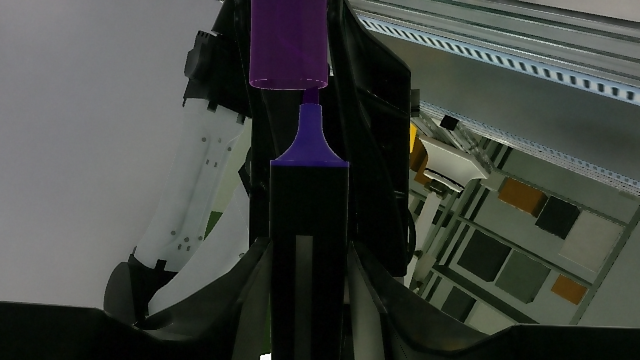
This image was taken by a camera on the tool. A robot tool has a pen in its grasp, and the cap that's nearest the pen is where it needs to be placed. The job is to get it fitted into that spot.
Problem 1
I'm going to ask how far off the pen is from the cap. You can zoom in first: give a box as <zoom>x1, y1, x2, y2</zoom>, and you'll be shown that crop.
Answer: <zoom>230, 0, 430, 200</zoom>
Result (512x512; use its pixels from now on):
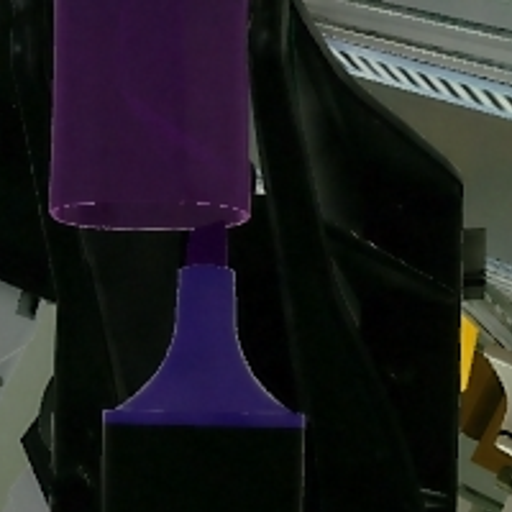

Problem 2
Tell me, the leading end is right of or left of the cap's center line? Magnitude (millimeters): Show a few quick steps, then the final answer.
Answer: Leading end at (208, 220), cap at (149, 216)
Gap along the axis ≈ 0.3 mm
Pushed straight in, it lands at (208, 218)
Its miss has a component of 59.0 px right
Scale that way ≈ 7.42 px/mm
Offset = 59.0 / 7.42 = 8.0 mm
Answer: Right, 8.0 mm
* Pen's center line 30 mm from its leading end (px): (204, 442)
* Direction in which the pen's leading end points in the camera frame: [0.02, -1.00, -0.04]
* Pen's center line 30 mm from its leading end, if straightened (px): (205, 442)
